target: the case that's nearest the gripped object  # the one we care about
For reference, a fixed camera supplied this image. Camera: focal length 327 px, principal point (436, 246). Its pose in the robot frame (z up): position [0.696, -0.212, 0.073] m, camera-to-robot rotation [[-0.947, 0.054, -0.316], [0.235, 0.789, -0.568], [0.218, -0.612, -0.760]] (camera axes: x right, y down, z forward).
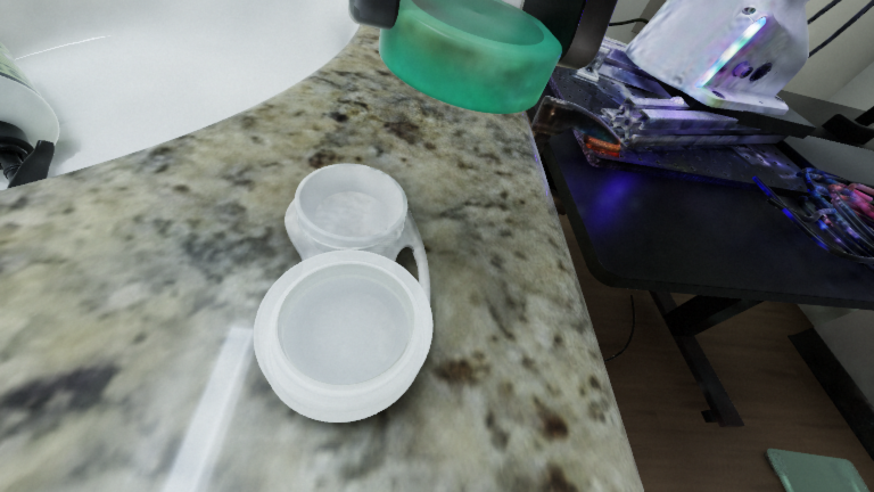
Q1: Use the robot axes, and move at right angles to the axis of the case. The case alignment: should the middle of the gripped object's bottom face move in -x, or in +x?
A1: +x
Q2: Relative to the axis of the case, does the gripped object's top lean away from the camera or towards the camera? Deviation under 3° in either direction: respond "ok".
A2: ok
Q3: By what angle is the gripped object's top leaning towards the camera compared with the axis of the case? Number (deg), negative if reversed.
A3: -0.8
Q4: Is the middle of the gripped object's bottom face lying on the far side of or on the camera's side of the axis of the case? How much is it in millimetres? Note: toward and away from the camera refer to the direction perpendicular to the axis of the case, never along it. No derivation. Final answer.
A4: far side, 5.0 mm
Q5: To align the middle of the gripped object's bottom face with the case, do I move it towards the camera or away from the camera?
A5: towards
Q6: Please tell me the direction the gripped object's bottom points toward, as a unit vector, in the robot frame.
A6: [0.03, 0.01, -1.00]
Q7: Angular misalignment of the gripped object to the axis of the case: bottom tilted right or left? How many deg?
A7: left, 1.3°
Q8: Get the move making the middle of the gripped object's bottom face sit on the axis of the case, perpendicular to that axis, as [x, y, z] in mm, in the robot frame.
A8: [18.8, 0.1, 0.0]
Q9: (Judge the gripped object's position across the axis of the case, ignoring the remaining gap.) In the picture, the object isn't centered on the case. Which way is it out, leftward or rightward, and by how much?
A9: Rightward, 18.1 mm
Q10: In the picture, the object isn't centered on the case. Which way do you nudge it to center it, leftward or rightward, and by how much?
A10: Leftward, 18.1 mm
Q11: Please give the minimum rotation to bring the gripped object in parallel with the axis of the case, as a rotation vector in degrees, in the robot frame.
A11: [0, 1, 0]
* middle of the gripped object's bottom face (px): (461, 68)
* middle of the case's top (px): (353, 198)
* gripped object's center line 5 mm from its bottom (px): (470, 39)
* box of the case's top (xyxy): [294, 162, 408, 240]
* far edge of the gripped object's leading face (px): (459, 38)
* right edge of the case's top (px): (408, 207)
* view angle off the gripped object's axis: 69.8°
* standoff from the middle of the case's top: 33.0 mm
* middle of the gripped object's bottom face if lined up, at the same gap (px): (358, 55)
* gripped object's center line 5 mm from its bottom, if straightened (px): (469, 39)
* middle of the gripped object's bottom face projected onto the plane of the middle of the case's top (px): (427, 197)
